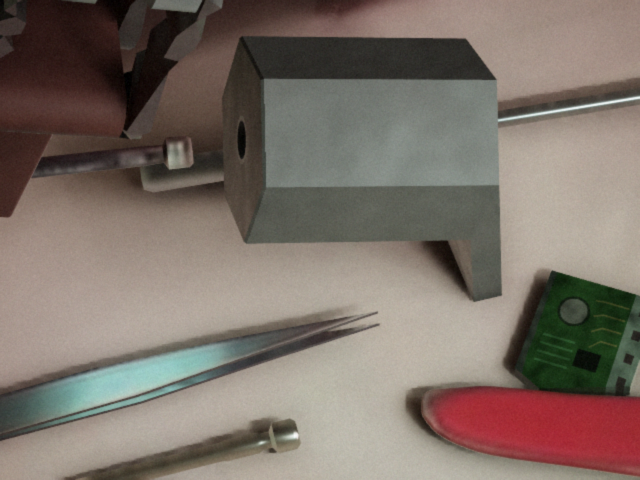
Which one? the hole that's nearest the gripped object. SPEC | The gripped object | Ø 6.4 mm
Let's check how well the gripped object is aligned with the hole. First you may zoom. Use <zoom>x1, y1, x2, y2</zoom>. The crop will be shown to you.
<zoom>0, 0, 300, 300</zoom>
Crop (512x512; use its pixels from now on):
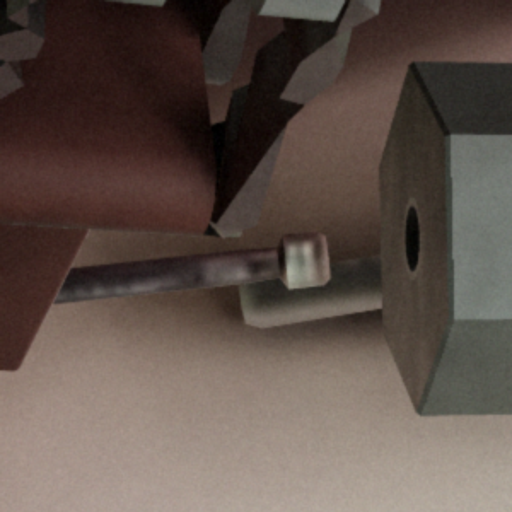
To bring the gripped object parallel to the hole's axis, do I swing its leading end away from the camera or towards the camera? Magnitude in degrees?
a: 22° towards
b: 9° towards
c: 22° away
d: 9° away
d
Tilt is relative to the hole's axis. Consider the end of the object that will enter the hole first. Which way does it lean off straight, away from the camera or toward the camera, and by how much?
Toward the camera, 9°
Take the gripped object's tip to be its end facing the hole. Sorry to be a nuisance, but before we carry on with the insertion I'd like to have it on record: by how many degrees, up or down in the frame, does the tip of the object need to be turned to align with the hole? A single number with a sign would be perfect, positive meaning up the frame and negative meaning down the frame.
-6°
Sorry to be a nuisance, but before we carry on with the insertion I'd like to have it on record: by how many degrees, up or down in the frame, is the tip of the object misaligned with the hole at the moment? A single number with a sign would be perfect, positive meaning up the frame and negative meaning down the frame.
+6°
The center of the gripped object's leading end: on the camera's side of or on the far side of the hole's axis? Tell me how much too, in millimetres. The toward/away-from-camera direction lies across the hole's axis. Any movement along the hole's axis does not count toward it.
camera's side, 2 mm
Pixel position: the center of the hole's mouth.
[412, 238]
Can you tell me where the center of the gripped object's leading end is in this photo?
[327, 257]
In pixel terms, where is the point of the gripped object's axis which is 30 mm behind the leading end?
[70, 285]
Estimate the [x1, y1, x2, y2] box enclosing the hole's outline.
[405, 205, 419, 271]
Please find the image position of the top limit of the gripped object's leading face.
[324, 229]
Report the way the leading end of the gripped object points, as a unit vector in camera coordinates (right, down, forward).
[0.99, -0.11, 0.09]
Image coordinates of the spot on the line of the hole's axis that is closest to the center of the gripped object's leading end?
[325, 238]
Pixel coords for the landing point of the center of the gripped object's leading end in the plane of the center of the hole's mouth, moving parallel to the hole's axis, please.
[415, 256]
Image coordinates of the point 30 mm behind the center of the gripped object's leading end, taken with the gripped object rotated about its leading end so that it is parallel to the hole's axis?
[70, 258]
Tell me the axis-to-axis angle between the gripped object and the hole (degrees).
11°
